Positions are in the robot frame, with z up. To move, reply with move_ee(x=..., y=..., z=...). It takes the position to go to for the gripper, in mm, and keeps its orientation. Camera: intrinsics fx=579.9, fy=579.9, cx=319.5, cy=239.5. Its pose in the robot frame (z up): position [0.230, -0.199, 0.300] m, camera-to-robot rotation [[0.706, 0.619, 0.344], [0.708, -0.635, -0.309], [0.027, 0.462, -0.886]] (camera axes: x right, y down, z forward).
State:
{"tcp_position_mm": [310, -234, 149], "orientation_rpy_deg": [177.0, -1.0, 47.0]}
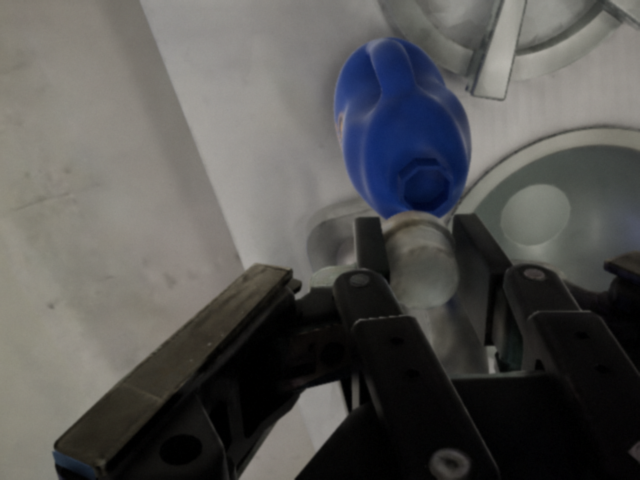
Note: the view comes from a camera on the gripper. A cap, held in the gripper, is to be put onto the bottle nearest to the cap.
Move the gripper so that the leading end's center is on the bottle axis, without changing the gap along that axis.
move_ee(x=313, y=-223, z=149)
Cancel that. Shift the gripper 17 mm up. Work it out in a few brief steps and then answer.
Now at [310, -234, 149]
Move by [0, 0, 17]
x: 310 + 0 = 310
y: -234 + 0 = -234
z: 149 + 17 = 166
=> move_ee(x=310, y=-234, z=166)
